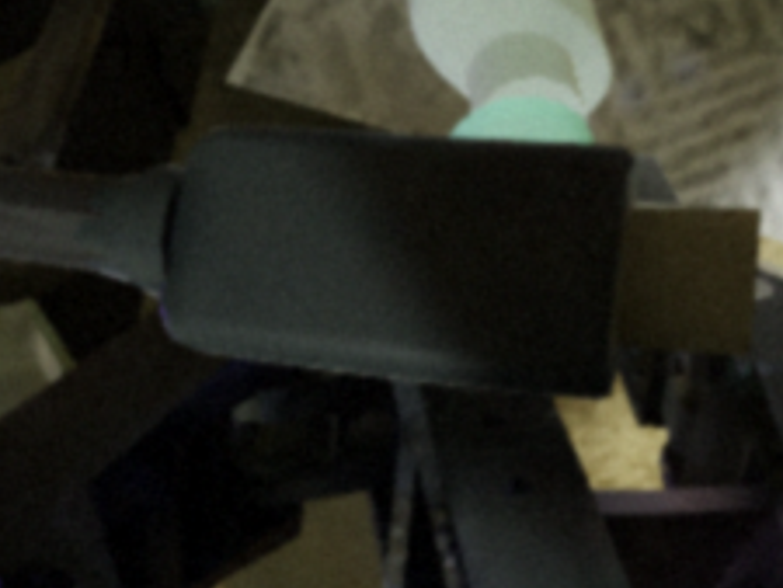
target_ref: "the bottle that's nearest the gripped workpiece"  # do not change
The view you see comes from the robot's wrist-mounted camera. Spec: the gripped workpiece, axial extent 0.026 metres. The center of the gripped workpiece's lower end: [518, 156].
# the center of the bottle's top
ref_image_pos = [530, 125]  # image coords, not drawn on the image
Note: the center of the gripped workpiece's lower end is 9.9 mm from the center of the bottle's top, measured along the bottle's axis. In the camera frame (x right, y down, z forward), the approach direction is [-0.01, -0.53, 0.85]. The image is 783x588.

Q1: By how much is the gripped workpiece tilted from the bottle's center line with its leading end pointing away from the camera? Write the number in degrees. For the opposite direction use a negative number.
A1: -3
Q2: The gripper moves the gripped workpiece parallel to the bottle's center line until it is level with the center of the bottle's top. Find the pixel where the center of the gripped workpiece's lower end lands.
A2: [511, 117]
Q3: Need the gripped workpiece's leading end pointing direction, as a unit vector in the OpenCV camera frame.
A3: [-0.01, -0.57, 0.82]
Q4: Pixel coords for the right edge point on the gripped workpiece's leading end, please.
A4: [594, 141]
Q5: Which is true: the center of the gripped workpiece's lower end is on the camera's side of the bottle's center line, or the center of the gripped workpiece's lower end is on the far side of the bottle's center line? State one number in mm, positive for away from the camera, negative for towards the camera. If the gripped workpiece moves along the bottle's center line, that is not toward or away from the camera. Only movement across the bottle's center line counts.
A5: -2
